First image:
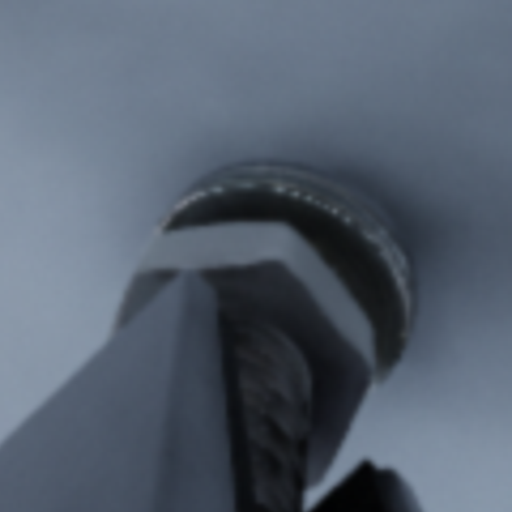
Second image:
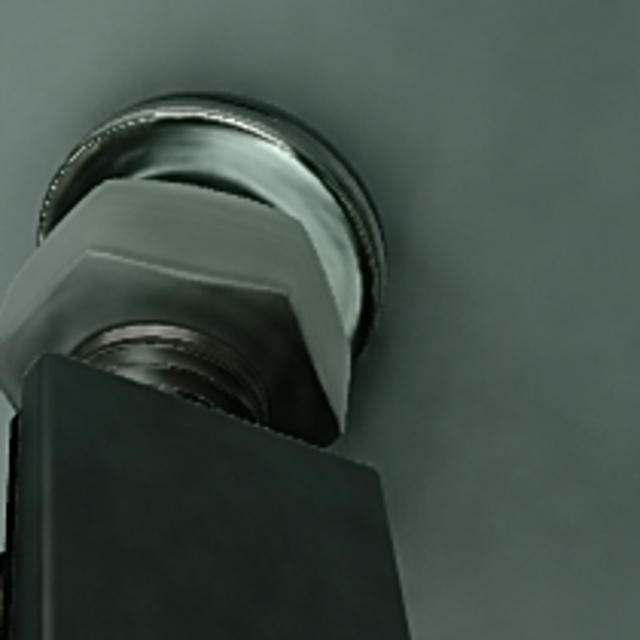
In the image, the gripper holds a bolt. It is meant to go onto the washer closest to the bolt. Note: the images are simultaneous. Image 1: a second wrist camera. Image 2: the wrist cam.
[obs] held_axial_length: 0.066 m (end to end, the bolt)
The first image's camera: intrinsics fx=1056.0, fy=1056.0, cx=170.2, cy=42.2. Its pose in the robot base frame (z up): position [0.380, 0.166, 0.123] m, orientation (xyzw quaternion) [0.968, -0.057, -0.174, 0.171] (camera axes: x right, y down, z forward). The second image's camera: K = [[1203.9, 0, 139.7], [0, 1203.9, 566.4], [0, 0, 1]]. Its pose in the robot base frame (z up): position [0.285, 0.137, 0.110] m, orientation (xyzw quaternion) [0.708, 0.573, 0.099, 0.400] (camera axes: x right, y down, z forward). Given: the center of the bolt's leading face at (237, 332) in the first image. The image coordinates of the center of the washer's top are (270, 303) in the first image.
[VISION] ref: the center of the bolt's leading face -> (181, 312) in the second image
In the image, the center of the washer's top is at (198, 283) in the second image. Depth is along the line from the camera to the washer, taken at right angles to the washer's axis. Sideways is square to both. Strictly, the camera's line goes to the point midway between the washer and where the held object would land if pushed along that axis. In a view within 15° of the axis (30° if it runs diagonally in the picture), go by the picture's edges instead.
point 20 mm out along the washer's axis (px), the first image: (229, 401)
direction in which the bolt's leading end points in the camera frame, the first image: [0.16, -0.24, 0.96]
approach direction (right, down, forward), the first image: [0.32, -0.35, 0.88]
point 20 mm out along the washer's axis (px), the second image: (136, 398)
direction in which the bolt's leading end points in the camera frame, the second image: [0.17, -0.79, 0.58]
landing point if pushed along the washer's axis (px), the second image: (207, 266)
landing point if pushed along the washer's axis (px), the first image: (255, 293)
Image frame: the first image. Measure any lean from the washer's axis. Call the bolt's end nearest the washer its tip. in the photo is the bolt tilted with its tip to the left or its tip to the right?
left
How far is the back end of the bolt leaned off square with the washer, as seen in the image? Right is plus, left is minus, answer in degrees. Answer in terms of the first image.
6.4°
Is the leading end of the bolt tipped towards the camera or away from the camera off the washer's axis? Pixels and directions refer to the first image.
away
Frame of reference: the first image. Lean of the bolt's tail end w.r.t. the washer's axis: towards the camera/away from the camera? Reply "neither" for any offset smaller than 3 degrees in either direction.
towards
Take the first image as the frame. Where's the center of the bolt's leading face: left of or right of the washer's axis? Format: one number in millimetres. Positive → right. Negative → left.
-2.3
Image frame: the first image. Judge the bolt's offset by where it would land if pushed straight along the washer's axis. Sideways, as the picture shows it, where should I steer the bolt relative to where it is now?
Further right
